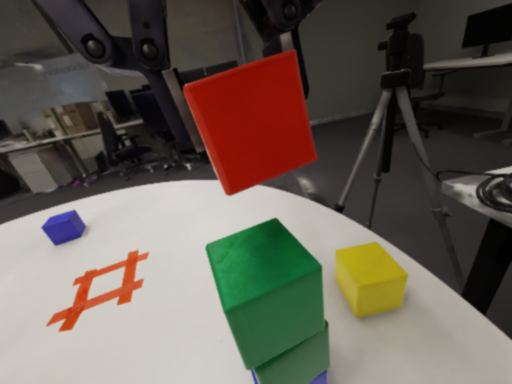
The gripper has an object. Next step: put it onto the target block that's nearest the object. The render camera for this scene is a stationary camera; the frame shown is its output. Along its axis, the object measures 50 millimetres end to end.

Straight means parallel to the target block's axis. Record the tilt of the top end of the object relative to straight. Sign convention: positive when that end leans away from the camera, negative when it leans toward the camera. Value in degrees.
4°
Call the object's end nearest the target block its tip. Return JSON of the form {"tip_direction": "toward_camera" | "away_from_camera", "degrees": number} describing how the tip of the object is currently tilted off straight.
{"tip_direction": "toward_camera", "degrees": 4}
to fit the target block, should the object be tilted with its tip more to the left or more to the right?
left
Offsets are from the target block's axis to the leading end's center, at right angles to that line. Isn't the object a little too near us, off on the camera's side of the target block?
No
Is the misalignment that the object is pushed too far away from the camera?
Yes
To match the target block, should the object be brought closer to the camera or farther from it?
Closer
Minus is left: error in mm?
11.6 mm
